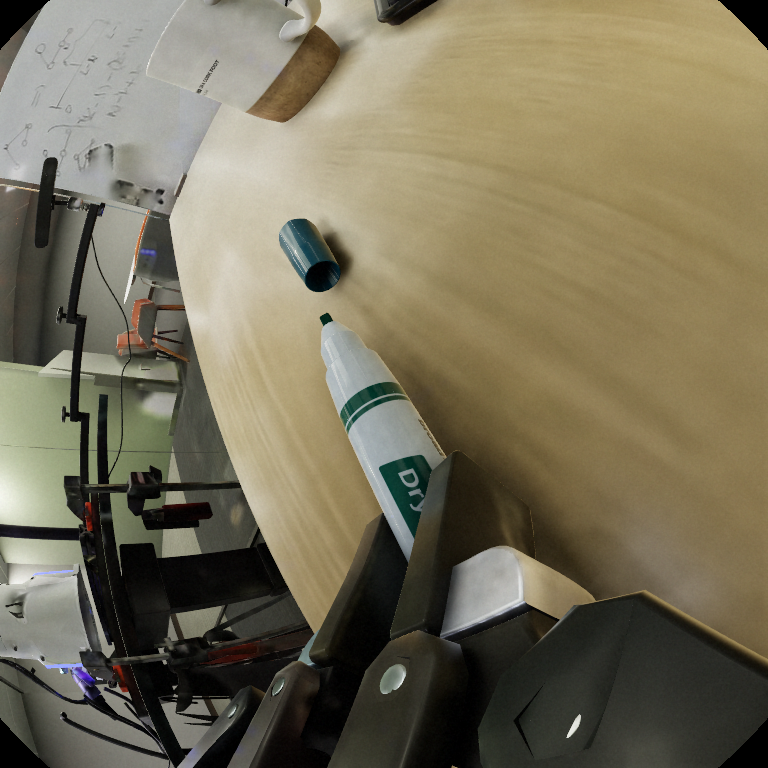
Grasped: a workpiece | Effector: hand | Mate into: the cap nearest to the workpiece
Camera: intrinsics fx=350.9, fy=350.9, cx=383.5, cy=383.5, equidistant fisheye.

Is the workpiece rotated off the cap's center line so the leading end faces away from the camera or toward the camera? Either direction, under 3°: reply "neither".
neither
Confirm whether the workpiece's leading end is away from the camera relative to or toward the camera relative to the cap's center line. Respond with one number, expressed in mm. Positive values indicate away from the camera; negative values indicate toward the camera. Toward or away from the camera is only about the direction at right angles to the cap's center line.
-2
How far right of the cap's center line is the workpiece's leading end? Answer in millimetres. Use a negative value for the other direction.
-6
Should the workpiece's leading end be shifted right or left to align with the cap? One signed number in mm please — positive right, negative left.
6
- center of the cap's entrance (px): (322, 276)
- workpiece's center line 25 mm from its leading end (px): (354, 372)
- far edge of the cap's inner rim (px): (329, 288)
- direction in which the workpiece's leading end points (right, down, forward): [-0.43, -0.72, 0.54]
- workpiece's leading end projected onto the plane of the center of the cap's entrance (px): (305, 280)
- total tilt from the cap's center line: 1°
